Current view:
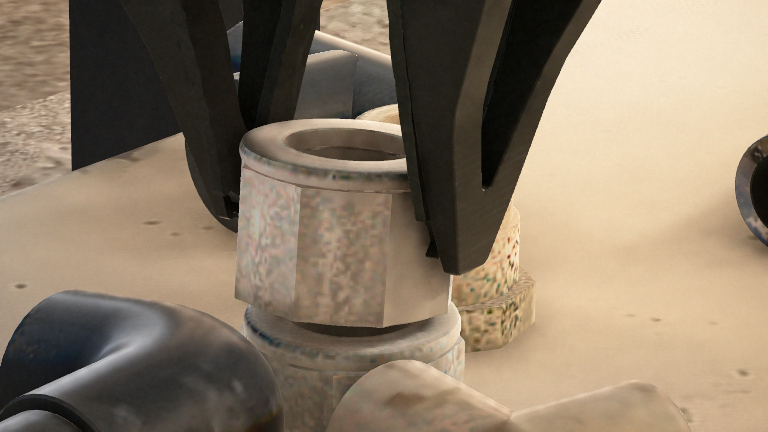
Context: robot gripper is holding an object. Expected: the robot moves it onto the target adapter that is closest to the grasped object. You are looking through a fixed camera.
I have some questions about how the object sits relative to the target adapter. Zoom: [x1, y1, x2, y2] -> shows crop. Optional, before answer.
[140, 40, 530, 430]
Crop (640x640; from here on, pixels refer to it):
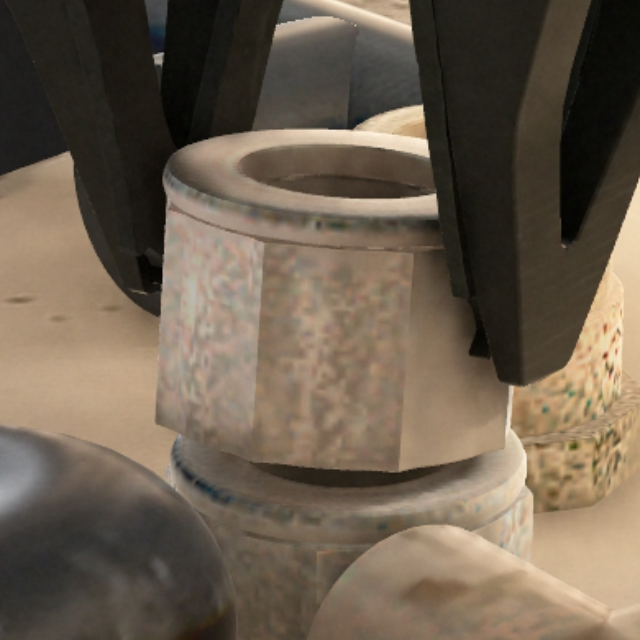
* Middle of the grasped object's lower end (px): (332, 417)

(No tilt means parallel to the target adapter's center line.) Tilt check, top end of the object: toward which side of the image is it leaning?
Right
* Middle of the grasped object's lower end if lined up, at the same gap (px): (348, 419)

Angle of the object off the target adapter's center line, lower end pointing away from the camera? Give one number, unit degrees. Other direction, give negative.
-5
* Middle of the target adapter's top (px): (348, 445)
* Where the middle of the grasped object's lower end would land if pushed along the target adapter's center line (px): (332, 443)
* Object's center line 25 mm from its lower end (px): (347, 188)
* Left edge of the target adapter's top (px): (168, 443)
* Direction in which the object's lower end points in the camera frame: [-0.07, 0.96, 0.26]
